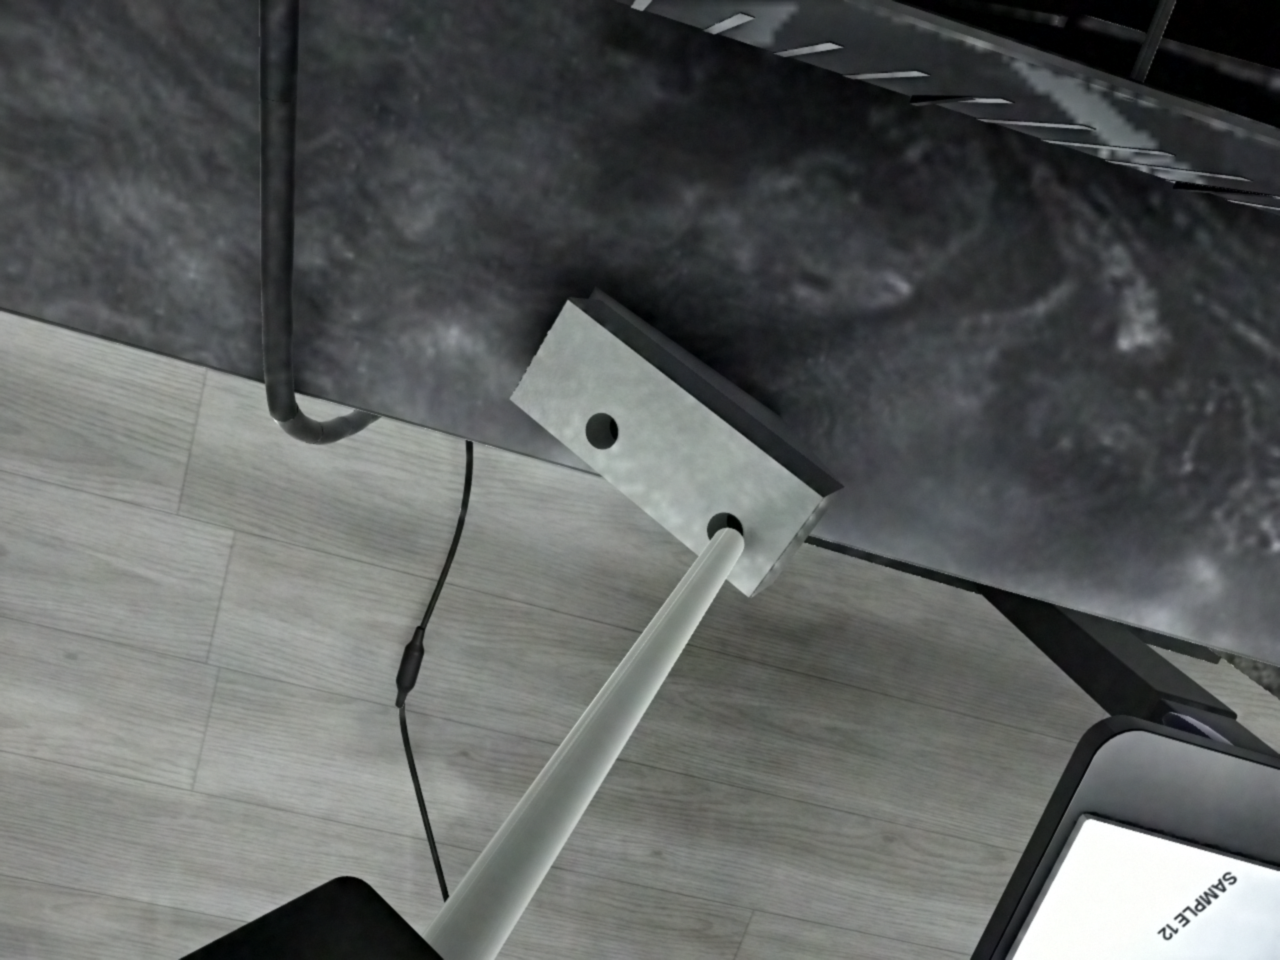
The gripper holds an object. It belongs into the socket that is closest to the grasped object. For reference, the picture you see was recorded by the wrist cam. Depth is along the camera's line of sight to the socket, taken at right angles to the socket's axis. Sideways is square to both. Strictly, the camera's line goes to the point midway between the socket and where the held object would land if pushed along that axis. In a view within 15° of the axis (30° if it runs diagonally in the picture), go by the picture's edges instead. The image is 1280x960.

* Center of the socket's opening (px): (724, 531)
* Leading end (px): (728, 543)
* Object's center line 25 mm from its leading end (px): (706, 575)
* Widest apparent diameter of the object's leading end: 32 px
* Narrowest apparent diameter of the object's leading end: 30 px
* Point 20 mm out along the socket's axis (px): (694, 545)
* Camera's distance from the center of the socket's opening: 25.5 cm
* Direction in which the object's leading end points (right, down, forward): [0.27, -0.23, 0.94]
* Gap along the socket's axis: 4.7 mm
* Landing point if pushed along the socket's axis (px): (735, 540)
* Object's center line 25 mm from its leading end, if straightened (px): (688, 562)

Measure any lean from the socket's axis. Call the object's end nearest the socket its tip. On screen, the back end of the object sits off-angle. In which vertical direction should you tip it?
Up

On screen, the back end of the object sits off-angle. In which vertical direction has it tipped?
Down

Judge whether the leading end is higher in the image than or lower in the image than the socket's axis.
Lower

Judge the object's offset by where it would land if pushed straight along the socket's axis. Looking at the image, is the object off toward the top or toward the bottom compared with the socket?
It's off toward the bottom of the image.

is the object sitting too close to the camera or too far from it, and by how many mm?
too close to the camera, 1.5 mm

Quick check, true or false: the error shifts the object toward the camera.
True

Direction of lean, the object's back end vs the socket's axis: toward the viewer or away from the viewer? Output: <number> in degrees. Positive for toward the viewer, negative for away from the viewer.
6

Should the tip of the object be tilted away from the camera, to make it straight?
No
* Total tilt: 11 degrees
